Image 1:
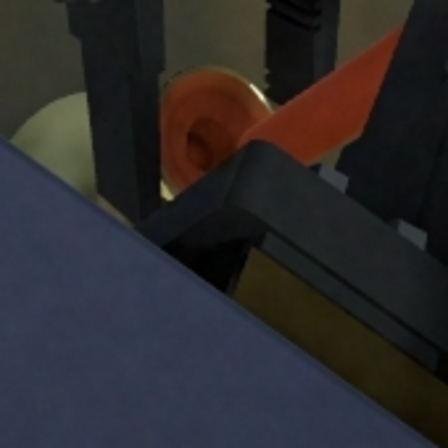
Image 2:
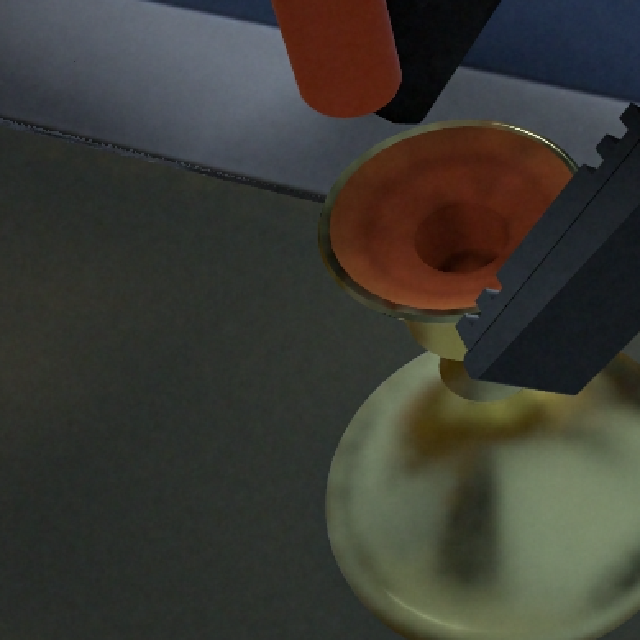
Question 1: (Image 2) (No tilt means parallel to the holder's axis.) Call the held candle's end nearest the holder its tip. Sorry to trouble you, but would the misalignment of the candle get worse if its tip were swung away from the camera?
No
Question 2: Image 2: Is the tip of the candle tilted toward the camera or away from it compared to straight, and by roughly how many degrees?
Toward the camera, 2°
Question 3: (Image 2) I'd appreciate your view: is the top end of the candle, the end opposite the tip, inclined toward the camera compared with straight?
No
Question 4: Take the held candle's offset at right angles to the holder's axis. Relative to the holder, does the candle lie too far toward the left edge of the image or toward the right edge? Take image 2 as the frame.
It lies too far toward the left edge.
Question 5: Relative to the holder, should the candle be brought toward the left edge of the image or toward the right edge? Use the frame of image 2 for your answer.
It should be brought toward the right edge.
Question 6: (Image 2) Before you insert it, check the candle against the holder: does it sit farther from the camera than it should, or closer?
Farther
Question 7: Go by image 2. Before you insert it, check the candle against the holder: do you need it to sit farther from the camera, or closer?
Closer
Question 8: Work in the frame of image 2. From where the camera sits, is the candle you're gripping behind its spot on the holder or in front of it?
Behind
